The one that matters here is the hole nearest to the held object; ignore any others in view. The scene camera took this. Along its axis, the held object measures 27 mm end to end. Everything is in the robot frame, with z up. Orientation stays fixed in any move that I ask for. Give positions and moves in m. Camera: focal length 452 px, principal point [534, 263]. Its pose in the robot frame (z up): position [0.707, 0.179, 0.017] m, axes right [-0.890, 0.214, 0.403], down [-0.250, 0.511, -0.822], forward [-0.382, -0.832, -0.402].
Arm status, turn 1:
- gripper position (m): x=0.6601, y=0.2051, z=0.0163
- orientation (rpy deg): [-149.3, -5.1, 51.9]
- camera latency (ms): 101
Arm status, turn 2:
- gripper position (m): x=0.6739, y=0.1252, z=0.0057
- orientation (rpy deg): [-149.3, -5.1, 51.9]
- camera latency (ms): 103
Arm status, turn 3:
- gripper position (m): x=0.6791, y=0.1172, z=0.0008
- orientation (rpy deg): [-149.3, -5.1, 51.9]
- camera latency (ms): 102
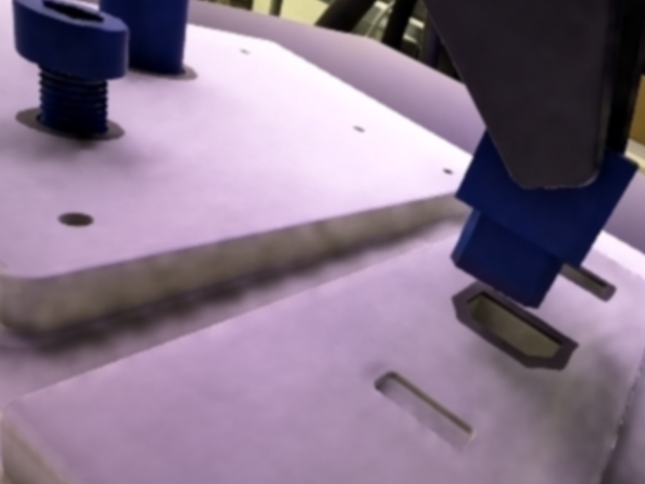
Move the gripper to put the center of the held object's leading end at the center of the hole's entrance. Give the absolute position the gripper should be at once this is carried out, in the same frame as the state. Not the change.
x=0.6722, y=0.1160, z=-0.0084

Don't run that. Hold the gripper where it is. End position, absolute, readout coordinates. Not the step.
x=0.6791, y=0.1172, z=0.0008

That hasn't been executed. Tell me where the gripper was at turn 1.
x=0.6601, y=0.2051, z=0.0163

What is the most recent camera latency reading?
102 ms
